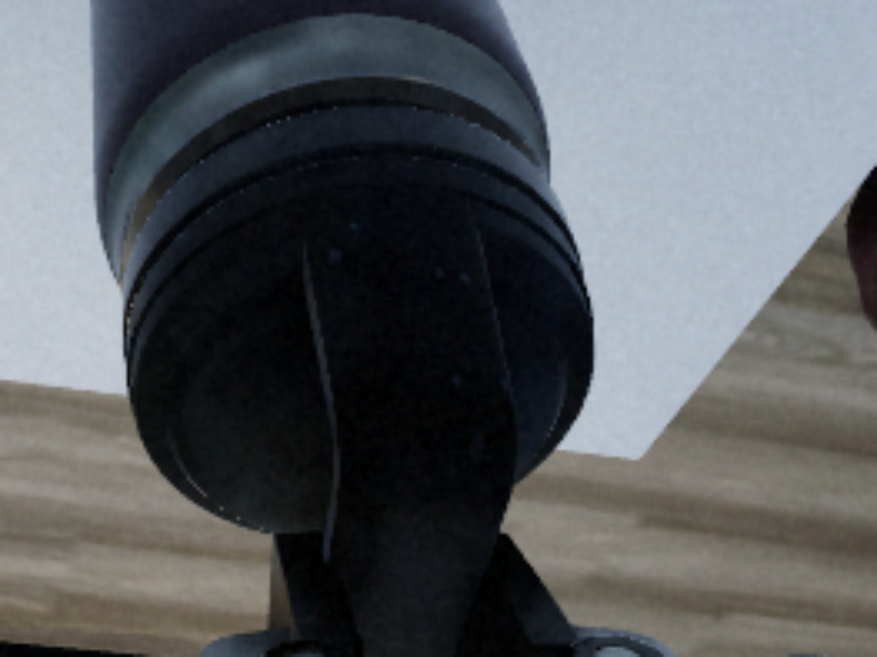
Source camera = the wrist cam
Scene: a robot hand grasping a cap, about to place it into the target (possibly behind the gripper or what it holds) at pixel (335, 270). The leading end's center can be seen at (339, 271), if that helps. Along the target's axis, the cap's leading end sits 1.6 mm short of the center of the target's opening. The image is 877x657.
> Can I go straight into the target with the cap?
Not yet. Move the cap 0.7 mm left and 1.0 mm away from the camera. Then slide it straight in.
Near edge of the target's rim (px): (300, 103)
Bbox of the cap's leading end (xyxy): [146, 98, 536, 405]
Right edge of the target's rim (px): (533, 223)
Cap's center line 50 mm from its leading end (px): (375, 487)
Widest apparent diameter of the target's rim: 396 px
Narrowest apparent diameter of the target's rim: 298 px
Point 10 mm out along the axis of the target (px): (343, 308)
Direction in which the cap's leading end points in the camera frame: [-0.04, -0.78, 0.63]
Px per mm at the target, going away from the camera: 4.2
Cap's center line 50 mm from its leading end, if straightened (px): (385, 488)
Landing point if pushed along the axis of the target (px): (338, 265)
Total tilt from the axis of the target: 2 deg
